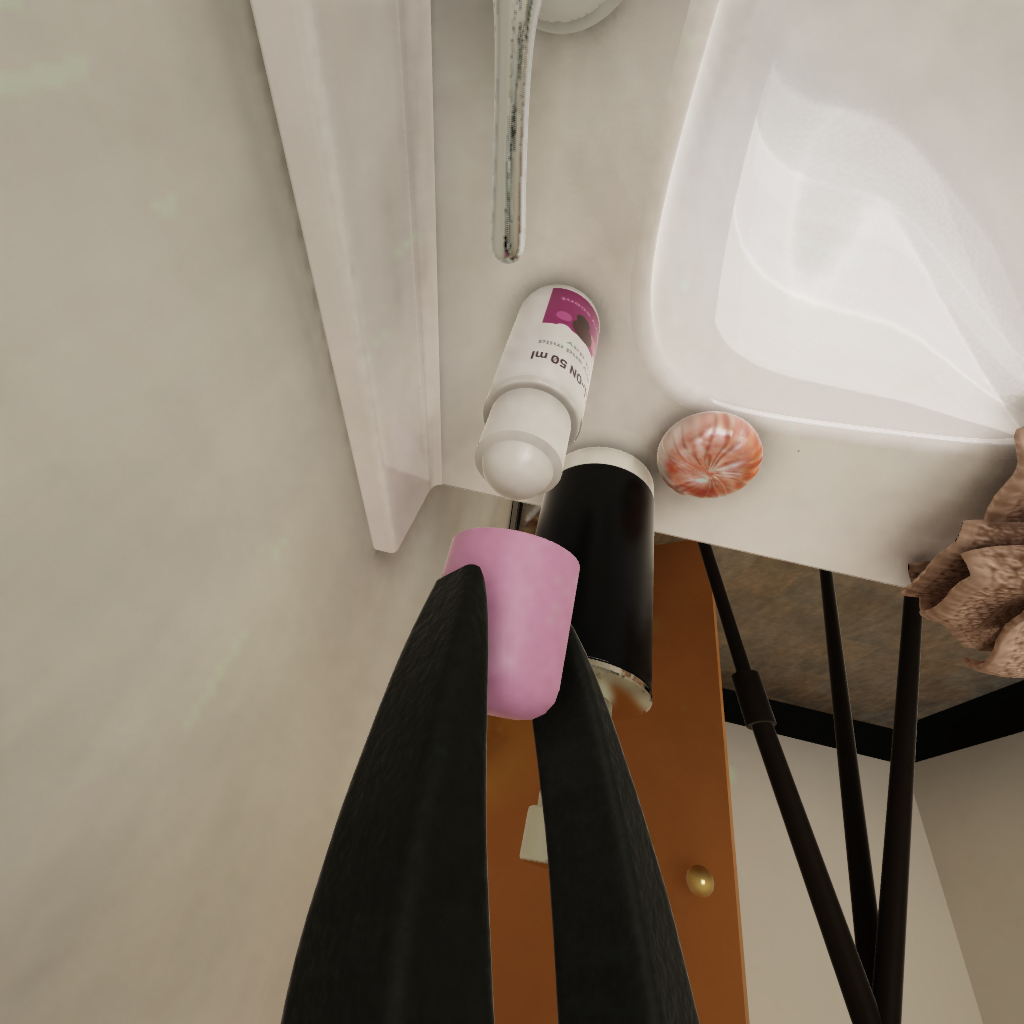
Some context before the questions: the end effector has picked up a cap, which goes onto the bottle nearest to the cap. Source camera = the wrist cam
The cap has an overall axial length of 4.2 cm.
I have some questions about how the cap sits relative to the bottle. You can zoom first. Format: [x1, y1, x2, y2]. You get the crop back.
[370, 440, 640, 710]
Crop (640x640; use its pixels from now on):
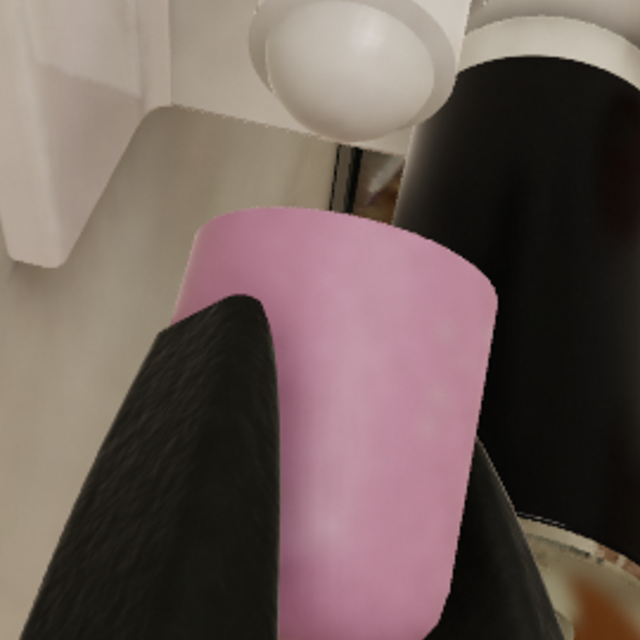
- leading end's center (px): (344, 275)
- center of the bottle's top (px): (334, 117)
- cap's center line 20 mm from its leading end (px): (307, 439)
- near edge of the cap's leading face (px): (365, 216)
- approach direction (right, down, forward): [0.20, -0.74, 0.64]
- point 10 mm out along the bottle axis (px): (318, 171)
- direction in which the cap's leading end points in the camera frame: [0.21, -0.88, 0.43]
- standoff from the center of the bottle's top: 26.7 mm
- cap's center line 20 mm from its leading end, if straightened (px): (307, 424)
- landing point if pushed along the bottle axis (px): (384, 116)
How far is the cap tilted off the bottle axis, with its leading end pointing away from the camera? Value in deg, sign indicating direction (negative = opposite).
-13.7
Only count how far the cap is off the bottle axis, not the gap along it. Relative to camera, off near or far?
Near
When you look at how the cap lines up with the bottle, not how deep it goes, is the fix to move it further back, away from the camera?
Yes
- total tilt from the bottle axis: 13.8 degrees
